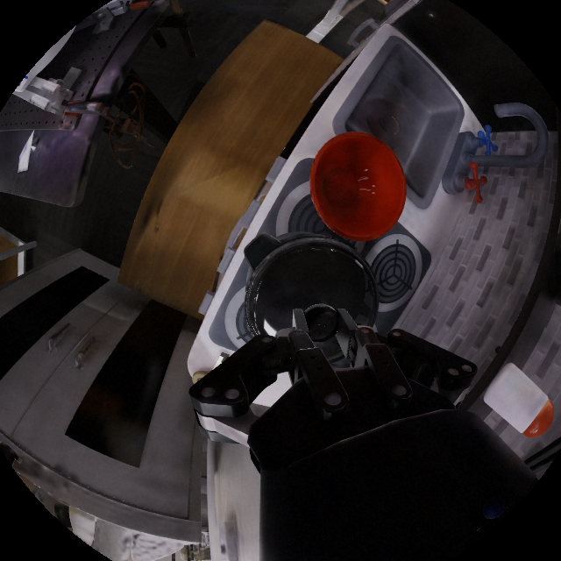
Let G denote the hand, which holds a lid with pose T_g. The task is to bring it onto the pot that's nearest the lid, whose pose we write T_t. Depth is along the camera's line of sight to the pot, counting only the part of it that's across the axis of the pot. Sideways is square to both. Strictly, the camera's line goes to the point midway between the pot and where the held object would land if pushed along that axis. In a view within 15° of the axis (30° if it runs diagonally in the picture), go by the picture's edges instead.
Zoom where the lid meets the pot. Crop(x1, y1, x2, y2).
crop(210, 180, 420, 390)
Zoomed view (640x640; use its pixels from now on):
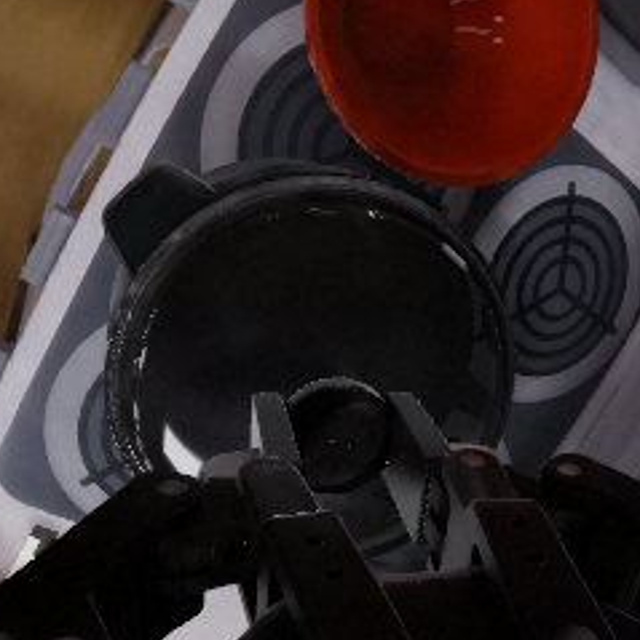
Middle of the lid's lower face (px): (317, 388)
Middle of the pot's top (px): (300, 364)
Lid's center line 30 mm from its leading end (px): (333, 432)
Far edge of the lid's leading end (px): (412, 528)
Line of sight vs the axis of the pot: 30.4 degrees
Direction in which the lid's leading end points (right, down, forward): [0.00, -0.26, 0.97]
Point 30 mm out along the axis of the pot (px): (332, 408)
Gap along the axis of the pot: 1.89 cm
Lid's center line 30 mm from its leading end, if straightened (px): (354, 440)
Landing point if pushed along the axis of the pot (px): (297, 361)
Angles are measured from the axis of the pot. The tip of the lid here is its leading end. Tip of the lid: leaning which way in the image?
Right
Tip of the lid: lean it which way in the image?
Left
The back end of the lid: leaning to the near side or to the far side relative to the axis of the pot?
Near side
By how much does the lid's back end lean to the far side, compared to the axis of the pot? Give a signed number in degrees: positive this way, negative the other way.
-10.1
